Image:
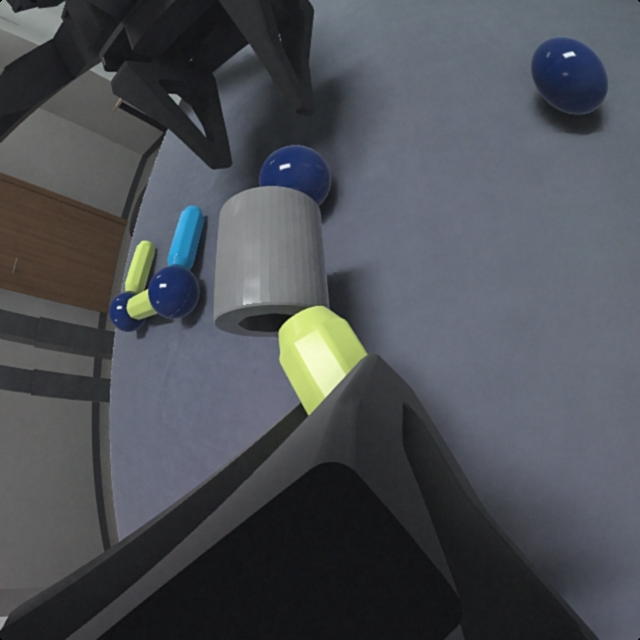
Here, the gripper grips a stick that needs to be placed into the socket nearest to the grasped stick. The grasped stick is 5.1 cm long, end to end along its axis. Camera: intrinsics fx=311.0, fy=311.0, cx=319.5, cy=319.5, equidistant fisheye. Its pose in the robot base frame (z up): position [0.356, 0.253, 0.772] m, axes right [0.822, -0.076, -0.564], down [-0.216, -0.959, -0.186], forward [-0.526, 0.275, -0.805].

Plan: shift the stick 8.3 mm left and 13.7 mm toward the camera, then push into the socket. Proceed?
Not yet. That move goes the wrong way. Tilt the stick's rear end 23.8° left and 10.1° away from the camera, pivoting on its leading end. Move the stick 8.3 mm left and 13.7 mm away from the camera. Then guide it straight in.
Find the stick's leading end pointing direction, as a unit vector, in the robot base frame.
[-0.41, 0.90, 0.13]
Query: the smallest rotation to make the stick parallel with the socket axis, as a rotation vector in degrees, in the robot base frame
[-8, 0, -25]
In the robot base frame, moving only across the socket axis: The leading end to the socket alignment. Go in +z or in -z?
-z
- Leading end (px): (302, 322)
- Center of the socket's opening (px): (272, 323)
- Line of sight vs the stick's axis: 67.8°
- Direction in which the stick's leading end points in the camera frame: [-0.48, -0.80, 0.36]
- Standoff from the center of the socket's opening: 3.9 mm
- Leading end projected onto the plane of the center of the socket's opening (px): (301, 307)
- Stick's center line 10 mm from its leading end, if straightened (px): (305, 362)
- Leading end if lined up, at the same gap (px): (272, 336)
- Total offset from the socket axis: 16.0 mm
